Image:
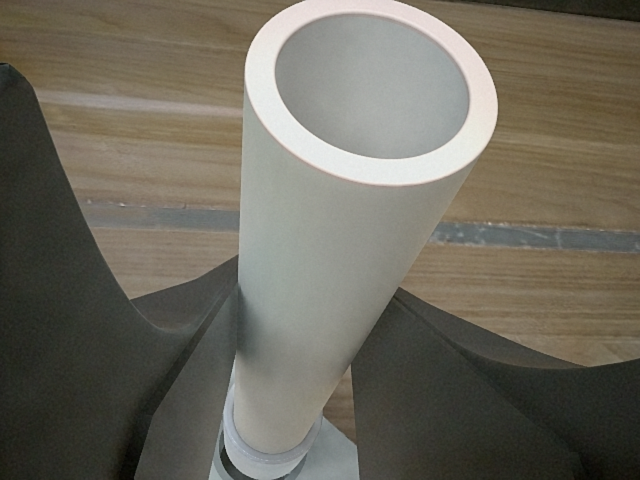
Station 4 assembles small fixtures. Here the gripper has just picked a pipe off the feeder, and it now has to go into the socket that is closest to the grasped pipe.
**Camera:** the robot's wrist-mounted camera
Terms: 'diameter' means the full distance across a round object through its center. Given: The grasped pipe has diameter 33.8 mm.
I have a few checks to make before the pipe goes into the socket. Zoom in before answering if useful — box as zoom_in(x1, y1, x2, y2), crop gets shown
zoom_in(150, 260, 370, 480)
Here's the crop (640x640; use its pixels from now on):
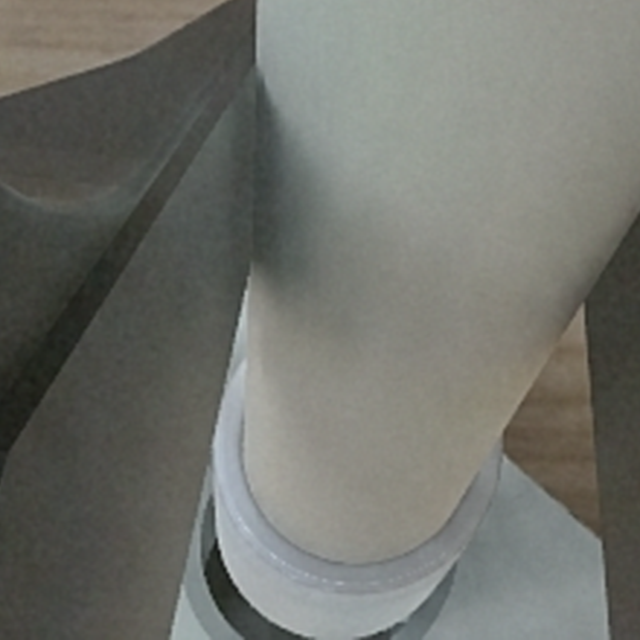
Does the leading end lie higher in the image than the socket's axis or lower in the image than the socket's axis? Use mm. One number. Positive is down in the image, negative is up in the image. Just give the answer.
0.8
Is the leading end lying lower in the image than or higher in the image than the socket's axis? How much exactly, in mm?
0.8 mm lower
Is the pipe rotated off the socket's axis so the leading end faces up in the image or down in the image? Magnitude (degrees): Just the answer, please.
2.2 deg up
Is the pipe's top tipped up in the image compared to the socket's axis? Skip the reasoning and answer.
No
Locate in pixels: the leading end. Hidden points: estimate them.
(338, 510)
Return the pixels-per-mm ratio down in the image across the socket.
7.0
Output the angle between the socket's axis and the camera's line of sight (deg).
12.0
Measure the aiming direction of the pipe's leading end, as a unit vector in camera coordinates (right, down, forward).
[-0.14, 0.49, 0.86]
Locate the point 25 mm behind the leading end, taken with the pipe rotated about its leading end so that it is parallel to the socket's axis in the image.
(351, 464)
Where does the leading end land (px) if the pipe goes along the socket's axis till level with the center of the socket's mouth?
(330, 542)
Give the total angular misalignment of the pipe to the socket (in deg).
2.2
